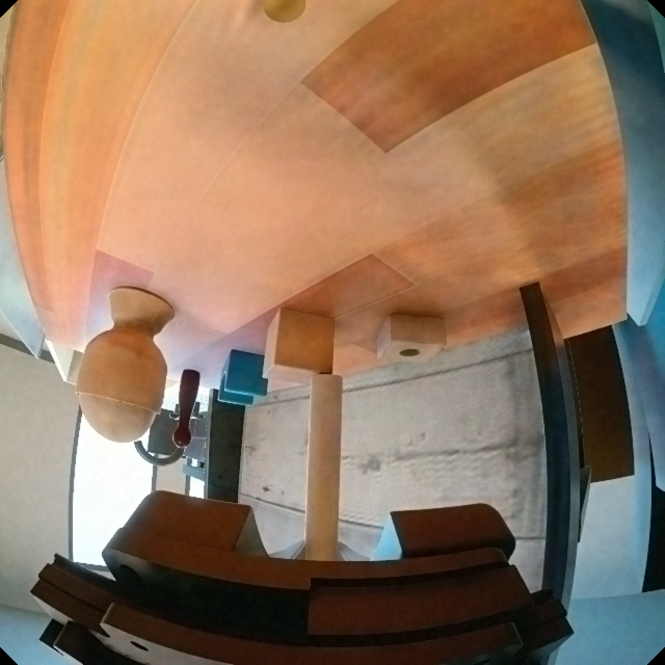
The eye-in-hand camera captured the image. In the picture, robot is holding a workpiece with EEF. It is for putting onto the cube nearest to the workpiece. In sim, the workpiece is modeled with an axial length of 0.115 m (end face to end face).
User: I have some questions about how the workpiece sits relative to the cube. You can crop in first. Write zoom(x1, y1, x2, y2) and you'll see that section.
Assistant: zoom(250, 290, 470, 510)
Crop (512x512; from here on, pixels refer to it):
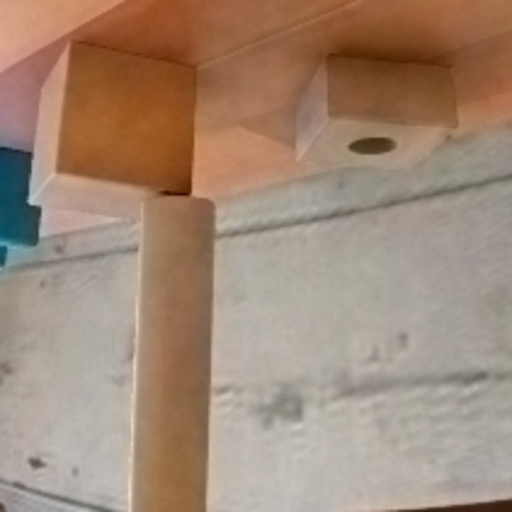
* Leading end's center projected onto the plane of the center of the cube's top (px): (179, 198)
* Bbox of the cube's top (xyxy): [26, 173, 193, 223]
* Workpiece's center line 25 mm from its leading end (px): (175, 321)
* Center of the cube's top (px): (105, 200)
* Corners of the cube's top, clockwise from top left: (54, 173), (193, 195), (146, 223), (26, 204)

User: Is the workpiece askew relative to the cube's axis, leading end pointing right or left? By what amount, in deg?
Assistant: 1 degree left
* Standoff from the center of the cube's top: 0.9 mm
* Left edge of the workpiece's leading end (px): (141, 201)

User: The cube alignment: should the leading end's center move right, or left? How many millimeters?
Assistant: 15.6 mm left

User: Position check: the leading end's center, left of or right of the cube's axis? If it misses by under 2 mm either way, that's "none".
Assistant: Right

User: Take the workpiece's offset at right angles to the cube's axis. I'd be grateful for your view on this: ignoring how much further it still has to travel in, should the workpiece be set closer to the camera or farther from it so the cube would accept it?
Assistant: farther

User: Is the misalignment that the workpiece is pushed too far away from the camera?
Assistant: No
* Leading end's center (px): (178, 202)

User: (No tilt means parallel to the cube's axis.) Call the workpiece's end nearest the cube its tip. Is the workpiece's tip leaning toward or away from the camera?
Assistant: It's leaning toward the camera.

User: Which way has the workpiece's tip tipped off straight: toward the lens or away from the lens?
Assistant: Toward the lens, by 4°.
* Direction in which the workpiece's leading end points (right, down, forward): [0.02, -0.94, 0.34]
